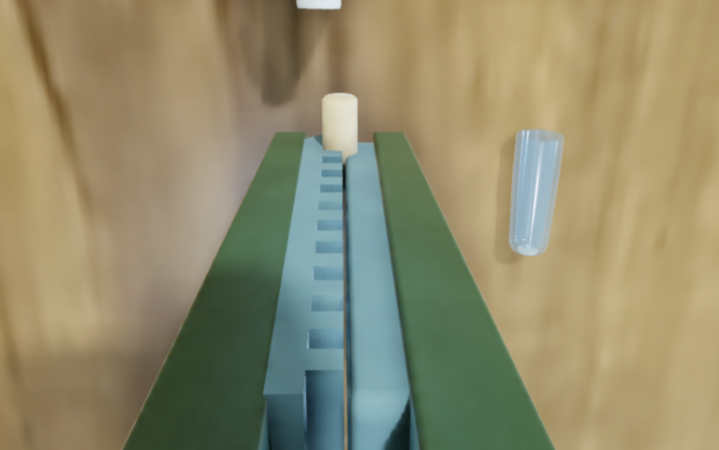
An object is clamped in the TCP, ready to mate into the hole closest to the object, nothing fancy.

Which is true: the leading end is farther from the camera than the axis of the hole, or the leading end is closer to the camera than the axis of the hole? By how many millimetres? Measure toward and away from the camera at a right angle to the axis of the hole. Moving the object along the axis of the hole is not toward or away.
Unclear from this view: probably between 10 mm closer and 4 mm farther. I'd look again from closer, or from another side.
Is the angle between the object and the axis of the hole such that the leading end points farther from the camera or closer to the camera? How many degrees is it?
Closer, 6.1°
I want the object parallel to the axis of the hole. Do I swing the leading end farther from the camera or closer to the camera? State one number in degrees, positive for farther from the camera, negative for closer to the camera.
6.1
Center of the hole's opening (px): (318, 8)
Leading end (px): (339, 96)
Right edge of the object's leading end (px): (357, 96)
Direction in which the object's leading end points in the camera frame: [0.00, -0.91, -0.41]
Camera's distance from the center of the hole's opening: 7.2 cm
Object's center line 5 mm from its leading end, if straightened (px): (339, 145)
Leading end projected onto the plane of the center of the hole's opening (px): (339, 8)
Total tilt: 6.1°
